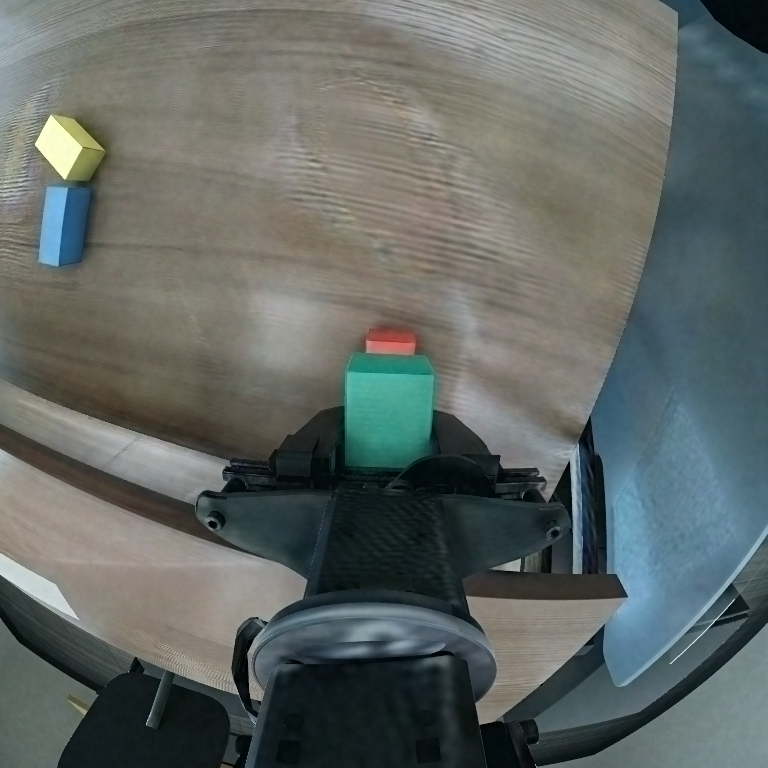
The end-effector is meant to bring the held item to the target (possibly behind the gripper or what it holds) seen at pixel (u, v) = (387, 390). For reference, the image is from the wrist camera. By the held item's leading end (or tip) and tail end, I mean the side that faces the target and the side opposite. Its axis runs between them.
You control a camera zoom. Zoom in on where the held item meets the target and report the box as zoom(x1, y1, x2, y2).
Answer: zoom(180, 200, 540, 560)
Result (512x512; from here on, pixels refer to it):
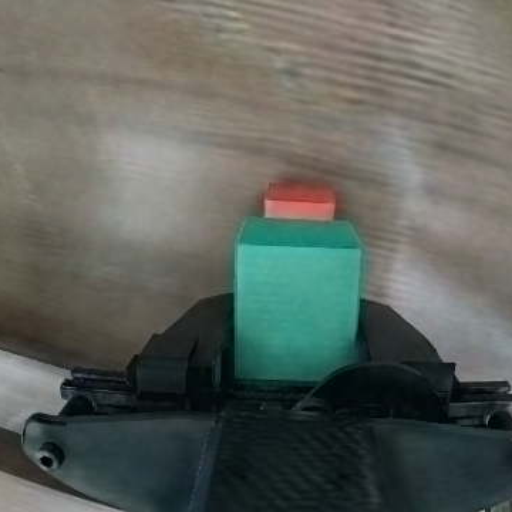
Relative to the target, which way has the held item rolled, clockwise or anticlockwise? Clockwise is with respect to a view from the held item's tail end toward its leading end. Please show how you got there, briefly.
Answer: Across its leading end, its midline runs from [243, 317] to [344, 321]
Matched to the target, that would run from [243, 316] to [344, 322]
So it's rolled about 2° anticlockwise
Answer: anticlockwise
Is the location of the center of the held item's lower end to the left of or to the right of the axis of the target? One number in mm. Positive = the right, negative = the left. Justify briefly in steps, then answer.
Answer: Leading end at [293, 319], target at [295, 270]
Gap along the axis ≈ 70.6 mm
Pushed straight on, it lands at [298, 240]
Its miss has a component of 1.1 px to the right
Scale that way ≈ 2.41 px/mm
Offset = 1.1 / 2.41 = 0.5 mm
Answer: 0.5
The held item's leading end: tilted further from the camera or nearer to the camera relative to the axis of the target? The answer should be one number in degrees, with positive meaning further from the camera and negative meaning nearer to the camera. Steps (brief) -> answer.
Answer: Leading end at [293, 319]
20 mm back along its center line: [293, 349]
If it were straight, that would be at [291, 355]
The difference has a component of 5.3 px nearer to the camera
At about 3.33 px/mm, that's 5.3 / 3.33 = 1.6 mm
Its tail end leans asin(1.6 / 20) = 5° that way, so its leading end points further from the camera
Answer: 5
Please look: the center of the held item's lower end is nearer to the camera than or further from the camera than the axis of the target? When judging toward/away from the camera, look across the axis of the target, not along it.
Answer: nearer
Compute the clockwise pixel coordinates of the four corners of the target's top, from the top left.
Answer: [263, 197], [337, 202], [324, 337], [257, 332]
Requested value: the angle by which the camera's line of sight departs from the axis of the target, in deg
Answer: 22°
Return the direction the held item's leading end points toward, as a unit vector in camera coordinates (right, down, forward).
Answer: [0.01, -0.29, 0.96]
